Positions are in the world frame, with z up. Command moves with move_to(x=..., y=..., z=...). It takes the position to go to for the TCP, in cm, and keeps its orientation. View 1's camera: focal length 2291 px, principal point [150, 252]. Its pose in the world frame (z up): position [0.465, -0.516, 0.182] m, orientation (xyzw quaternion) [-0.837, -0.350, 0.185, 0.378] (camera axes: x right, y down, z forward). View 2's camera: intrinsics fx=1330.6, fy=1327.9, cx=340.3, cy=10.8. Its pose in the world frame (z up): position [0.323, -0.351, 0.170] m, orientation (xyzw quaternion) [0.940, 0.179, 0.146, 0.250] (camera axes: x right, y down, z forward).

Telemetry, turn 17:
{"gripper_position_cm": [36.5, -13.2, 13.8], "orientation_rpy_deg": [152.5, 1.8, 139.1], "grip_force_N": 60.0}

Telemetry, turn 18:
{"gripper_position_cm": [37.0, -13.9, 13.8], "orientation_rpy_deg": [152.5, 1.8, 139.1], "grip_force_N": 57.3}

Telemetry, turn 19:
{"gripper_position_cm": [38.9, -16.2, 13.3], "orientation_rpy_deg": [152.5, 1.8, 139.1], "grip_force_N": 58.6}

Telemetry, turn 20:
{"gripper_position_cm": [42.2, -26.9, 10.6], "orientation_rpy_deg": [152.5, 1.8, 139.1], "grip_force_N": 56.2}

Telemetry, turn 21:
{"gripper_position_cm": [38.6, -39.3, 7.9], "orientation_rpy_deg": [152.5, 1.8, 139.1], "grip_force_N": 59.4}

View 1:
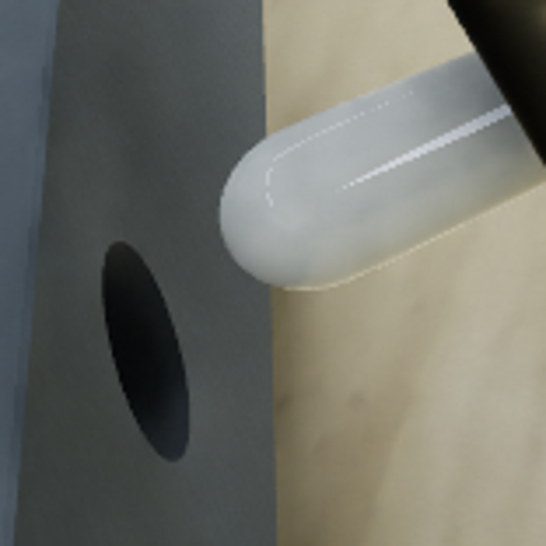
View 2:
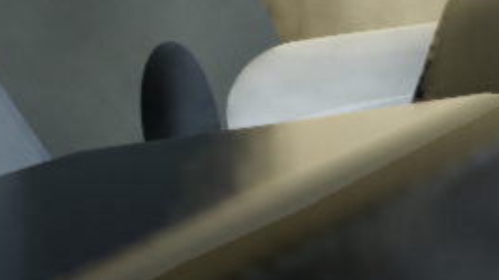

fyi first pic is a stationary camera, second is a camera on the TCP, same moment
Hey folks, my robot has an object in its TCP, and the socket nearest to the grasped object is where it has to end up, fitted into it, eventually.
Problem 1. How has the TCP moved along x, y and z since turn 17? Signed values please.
[2.1, -26.1, -5.9]
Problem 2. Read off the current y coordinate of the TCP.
-39.3
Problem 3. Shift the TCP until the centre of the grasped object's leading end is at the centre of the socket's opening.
move_to(x=38.4, y=-40.0, z=7.1)
